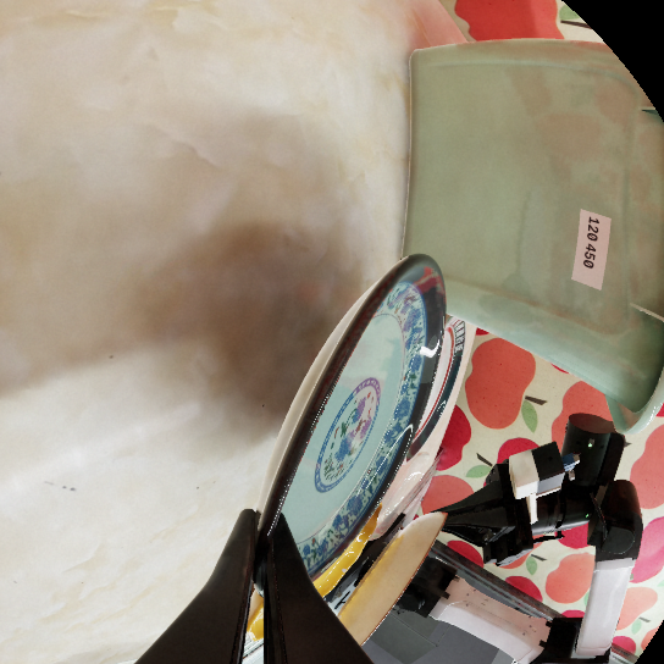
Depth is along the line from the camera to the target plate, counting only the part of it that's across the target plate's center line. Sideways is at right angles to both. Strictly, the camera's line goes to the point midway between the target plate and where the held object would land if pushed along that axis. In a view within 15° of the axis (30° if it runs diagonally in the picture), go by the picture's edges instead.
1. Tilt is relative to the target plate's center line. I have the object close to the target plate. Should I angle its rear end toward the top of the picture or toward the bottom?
Bottom

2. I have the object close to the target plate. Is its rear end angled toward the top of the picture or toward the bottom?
Top

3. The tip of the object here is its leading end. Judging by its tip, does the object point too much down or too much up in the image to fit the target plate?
down

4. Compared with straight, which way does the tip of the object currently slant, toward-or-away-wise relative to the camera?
Toward the camera

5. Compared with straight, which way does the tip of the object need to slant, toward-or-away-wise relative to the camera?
Away from the camera

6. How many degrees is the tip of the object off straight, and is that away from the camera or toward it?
1.6°, toward the camera

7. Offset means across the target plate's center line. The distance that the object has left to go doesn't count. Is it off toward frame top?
Yes
